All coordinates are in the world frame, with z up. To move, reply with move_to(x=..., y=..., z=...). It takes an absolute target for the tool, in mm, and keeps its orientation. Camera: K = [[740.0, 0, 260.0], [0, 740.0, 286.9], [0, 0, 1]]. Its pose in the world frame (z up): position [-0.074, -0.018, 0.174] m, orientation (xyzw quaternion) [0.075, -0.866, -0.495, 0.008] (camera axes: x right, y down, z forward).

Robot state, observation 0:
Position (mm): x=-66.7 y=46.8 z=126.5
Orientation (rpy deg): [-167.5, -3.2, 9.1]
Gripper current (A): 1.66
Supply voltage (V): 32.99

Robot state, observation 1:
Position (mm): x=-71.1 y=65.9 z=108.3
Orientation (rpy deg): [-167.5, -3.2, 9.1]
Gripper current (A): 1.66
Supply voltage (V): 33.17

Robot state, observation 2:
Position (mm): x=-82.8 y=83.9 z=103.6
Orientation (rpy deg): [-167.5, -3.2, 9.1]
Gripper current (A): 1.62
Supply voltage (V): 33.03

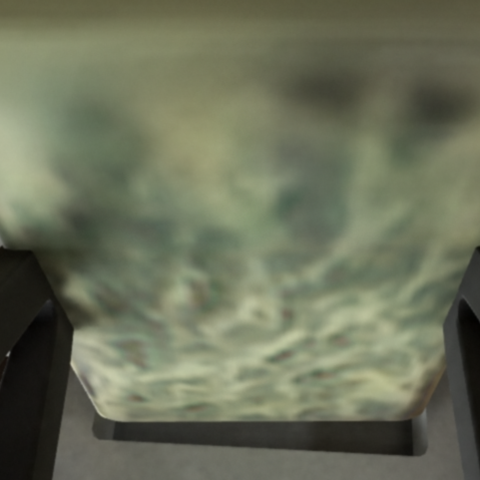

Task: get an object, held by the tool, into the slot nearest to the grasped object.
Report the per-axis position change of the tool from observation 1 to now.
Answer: x=-11.7 y=18.0 z=-4.7

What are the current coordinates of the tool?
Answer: x=-82.8 y=83.9 z=103.6

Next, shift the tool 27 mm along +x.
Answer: move_to(x=-55.8, y=83.9, z=103.6)
